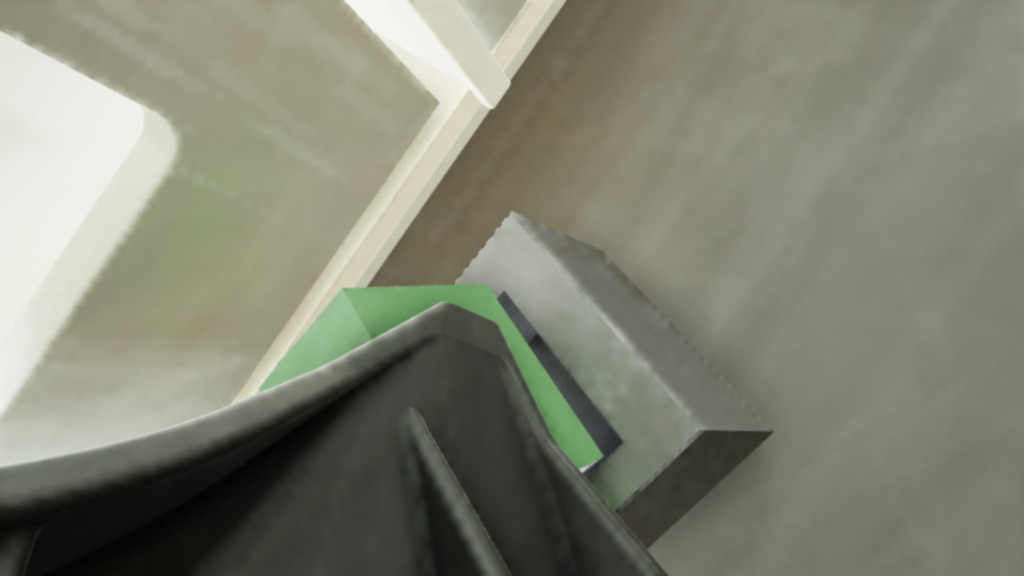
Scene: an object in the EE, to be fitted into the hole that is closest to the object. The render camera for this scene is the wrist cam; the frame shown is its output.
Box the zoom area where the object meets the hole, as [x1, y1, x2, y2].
[270, 66, 780, 576]
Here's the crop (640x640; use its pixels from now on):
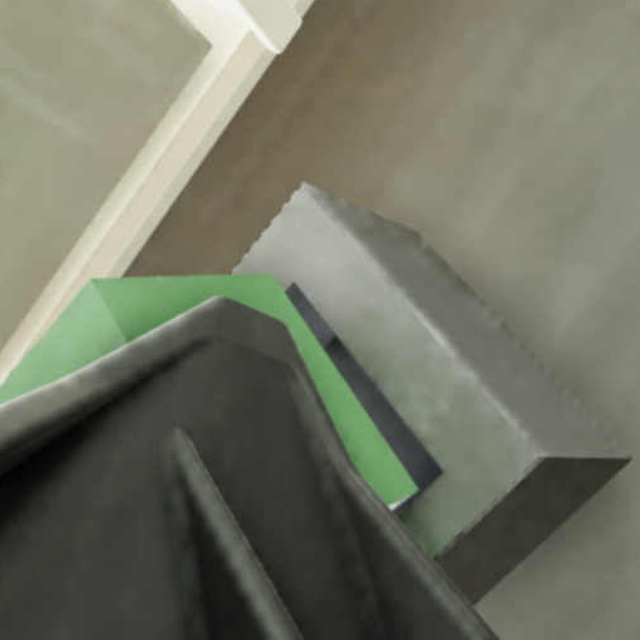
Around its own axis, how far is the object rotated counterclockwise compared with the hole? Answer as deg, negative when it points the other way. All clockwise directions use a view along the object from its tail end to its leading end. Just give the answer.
-8
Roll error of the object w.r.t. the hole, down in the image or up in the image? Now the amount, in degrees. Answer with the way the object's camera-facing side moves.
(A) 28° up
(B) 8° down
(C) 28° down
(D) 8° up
B
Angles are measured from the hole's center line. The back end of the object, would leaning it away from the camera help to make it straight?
Yes
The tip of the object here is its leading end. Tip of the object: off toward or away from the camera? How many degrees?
Away, 3°
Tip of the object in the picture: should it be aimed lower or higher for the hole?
lower
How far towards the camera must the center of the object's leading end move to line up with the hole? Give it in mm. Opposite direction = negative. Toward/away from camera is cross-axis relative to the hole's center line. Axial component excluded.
-0.1
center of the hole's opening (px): (307,430)
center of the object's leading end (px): (285,426)
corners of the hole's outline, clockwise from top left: (293,281), (443,471), (321,594), (197,396)
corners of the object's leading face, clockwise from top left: (271,273), (419,489), (299,580), (174,373)
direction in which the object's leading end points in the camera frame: [0.55, -0.02, 0.83]
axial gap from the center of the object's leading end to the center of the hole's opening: 5.6 mm
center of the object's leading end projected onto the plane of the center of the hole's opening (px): (307,427)
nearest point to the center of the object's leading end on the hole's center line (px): (285,428)
